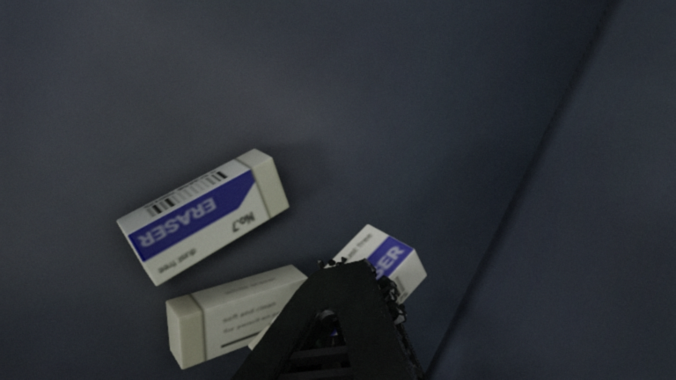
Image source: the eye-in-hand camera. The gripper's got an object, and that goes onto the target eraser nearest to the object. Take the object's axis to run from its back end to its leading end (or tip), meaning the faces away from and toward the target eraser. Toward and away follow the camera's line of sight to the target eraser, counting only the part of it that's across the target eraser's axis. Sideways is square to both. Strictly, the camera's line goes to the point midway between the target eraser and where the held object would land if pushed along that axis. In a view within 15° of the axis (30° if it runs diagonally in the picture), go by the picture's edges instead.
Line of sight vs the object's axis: 47.0°
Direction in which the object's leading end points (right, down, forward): [-0.61, -0.30, 0.74]
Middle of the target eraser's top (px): (216, 220)
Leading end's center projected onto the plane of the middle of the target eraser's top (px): (270, 252)

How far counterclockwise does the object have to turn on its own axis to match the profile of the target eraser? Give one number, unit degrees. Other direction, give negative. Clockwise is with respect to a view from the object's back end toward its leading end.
-13.2

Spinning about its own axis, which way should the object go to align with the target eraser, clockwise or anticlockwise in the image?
It should go clockwise.
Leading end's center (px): (319, 292)

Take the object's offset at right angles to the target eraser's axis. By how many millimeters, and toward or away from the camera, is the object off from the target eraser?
20.7 mm away from the camera.

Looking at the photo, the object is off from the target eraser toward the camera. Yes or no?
No
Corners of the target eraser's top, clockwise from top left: (125, 235), (273, 155), (291, 207), (156, 288)
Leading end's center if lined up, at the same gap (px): (262, 259)
